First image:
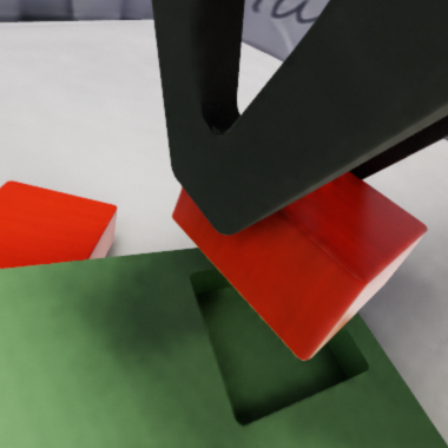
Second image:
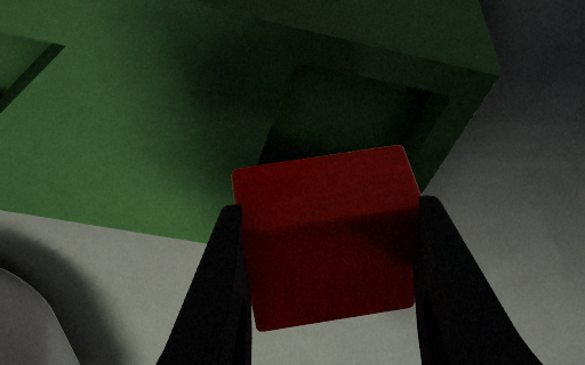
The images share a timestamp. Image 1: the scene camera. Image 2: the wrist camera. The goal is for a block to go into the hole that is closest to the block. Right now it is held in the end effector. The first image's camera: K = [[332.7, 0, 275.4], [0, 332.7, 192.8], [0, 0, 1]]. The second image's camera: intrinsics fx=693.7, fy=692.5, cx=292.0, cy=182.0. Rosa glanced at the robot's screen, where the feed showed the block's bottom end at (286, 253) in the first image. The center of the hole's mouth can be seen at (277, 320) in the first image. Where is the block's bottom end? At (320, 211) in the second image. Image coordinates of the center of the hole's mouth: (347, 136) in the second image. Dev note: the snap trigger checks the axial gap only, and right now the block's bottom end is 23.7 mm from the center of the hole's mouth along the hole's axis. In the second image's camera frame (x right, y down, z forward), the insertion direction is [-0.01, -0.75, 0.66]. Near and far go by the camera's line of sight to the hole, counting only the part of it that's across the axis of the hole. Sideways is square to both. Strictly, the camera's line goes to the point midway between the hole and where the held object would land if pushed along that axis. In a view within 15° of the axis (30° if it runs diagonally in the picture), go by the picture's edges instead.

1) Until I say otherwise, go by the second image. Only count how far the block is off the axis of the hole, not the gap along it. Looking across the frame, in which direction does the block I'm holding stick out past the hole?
To the left.

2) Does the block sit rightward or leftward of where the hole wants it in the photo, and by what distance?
Leftward, 6.6 mm

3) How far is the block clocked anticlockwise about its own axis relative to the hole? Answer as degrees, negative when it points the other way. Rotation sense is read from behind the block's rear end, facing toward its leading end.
20
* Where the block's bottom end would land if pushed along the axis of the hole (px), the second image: (316, 127)

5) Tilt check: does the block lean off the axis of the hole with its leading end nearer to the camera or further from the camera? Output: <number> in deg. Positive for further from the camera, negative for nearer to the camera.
1
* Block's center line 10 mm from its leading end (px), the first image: (310, 211)

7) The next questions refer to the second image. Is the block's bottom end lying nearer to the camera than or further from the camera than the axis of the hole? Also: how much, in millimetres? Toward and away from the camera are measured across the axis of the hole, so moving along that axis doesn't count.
3.5 mm nearer
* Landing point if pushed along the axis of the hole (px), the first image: (248, 324)
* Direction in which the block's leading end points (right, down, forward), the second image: [-0.15, -0.72, 0.68]
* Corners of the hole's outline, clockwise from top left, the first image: (187, 273), (301, 256), (371, 369), (238, 428)

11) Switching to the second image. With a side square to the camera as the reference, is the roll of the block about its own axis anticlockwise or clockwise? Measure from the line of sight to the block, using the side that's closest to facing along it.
Clockwise

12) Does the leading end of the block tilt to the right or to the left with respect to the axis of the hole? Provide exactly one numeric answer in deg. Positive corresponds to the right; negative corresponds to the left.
-8
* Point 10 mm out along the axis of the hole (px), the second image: (350, 169)
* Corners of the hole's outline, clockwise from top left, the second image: (295, 60), (452, 96), (390, 198), (254, 172)
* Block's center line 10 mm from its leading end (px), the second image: (329, 251)

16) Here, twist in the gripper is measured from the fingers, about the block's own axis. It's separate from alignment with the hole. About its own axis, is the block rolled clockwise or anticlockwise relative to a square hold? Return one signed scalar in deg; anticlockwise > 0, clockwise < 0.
1
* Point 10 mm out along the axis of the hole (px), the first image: (293, 294)

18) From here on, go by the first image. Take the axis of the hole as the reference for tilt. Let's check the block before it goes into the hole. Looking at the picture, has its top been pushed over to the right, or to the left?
Right

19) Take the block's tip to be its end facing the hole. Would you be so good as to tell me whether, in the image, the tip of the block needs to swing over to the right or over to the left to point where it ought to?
It needs to swing 2° over to the right.

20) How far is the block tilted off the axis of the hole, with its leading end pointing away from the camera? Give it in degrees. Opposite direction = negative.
-8

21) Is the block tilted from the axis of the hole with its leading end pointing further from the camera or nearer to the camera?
Nearer
